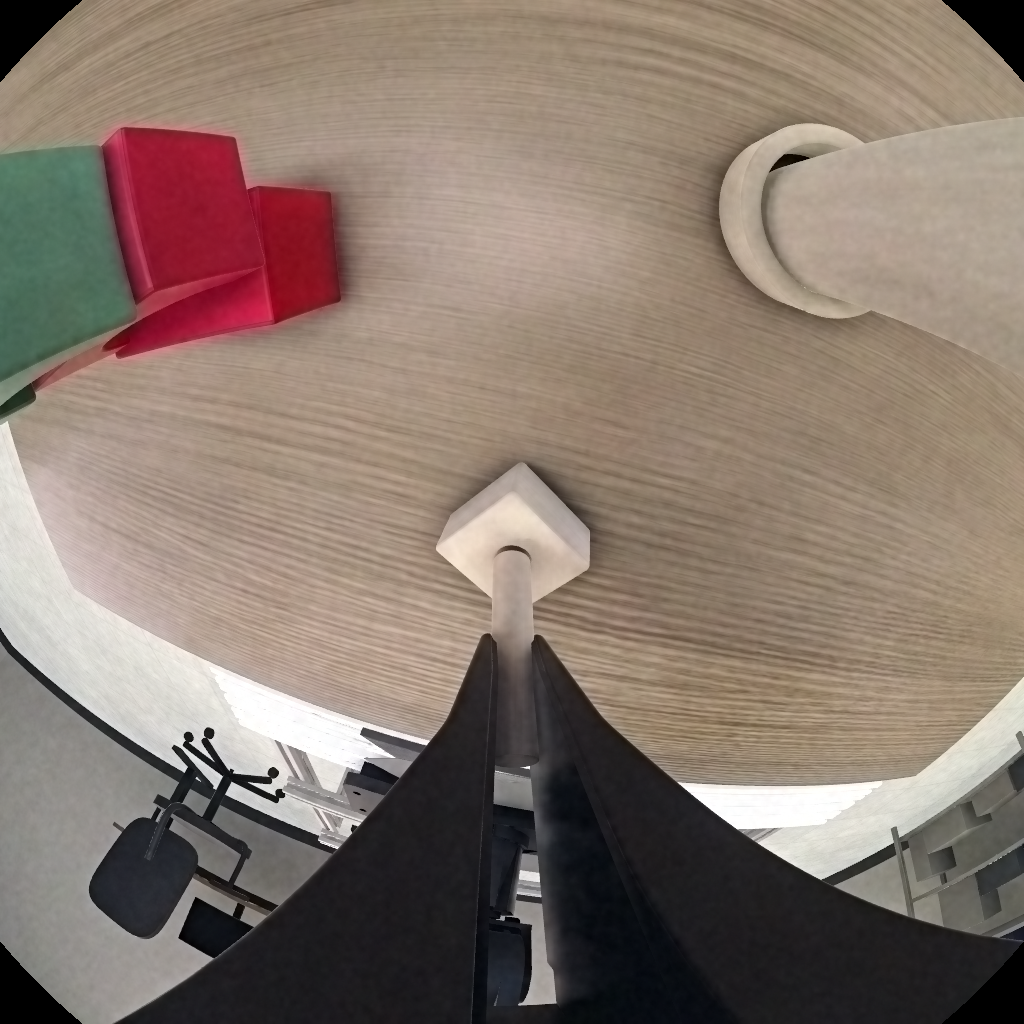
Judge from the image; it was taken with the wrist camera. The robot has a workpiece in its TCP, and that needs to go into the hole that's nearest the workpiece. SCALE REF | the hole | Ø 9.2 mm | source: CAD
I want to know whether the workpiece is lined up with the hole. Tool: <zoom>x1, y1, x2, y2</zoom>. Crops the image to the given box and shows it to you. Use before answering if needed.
<zoom>380, 450, 610, 680</zoom>
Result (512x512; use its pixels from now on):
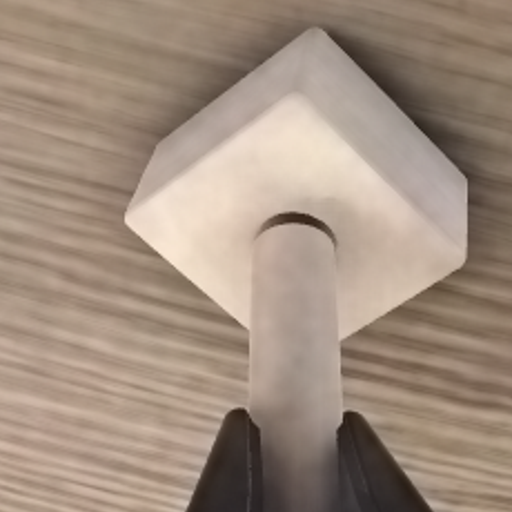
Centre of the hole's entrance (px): [296, 248]
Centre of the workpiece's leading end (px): [292, 249]
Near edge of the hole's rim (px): [303, 216]
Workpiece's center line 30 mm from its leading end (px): [296, 498]
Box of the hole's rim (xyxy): [256, 214, 337, 279]
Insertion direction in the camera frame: [0.15, -0.54, 0.83]
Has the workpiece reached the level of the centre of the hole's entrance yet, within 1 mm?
No
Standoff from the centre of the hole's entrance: 5.6 mm
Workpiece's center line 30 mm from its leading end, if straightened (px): [241, 463]
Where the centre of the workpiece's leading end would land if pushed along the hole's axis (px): [300, 218]
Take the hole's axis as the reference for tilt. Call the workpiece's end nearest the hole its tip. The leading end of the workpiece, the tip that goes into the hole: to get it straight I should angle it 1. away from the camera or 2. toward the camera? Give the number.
1
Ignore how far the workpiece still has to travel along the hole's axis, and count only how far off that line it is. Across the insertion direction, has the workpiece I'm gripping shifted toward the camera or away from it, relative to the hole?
It has shifted toward the camera.
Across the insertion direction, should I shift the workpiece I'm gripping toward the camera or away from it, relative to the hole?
I should shift it away from the camera.
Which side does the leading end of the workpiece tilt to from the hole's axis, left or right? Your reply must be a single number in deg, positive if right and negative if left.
-11
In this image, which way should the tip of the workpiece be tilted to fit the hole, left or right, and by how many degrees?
Right, 11 degrees
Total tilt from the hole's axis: 14°
